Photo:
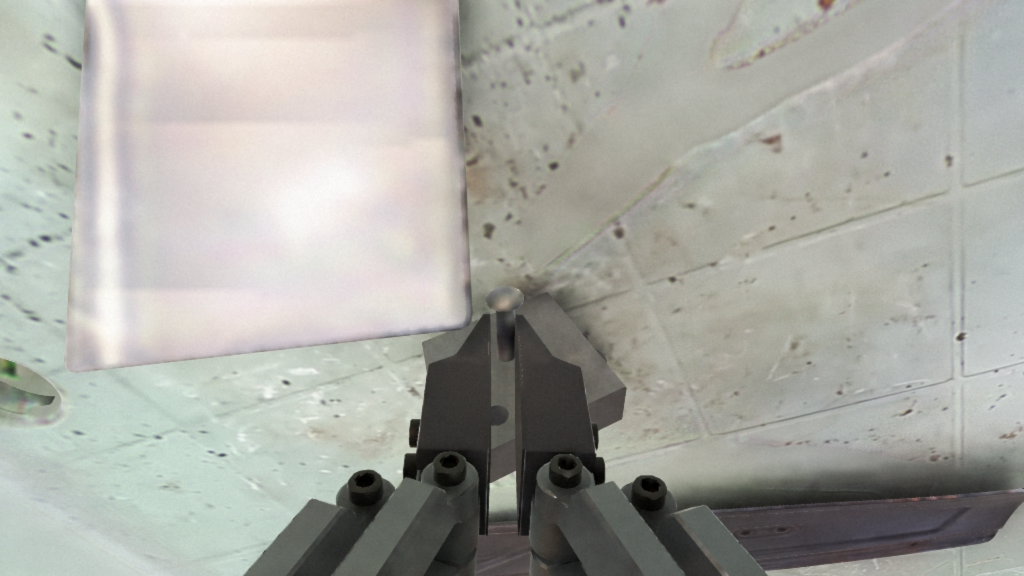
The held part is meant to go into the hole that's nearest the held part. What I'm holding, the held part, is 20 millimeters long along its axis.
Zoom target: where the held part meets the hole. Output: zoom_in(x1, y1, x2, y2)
zoom_in(380, 210, 620, 450)
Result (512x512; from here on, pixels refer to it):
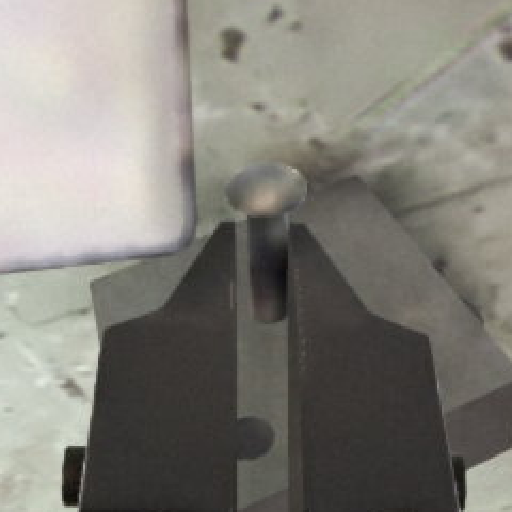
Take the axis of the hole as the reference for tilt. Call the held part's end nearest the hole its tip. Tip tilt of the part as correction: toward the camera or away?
As correction, the tip should be tilted 9° away from the camera.
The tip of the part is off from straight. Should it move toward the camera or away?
away
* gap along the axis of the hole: 27 mm
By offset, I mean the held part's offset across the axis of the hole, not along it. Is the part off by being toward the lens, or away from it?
Toward the lens, 2 mm.
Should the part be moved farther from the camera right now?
Yes
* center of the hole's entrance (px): (248, 438)
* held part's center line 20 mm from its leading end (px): (266, 176)
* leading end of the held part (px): (270, 312)
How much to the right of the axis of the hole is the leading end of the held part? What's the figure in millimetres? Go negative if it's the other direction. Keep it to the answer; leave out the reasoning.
4
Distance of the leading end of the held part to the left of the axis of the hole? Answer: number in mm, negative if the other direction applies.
-4
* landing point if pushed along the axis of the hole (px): (275, 447)
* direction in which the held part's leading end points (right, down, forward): [0.02, 0.81, 0.58]
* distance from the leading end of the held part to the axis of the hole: 4 mm
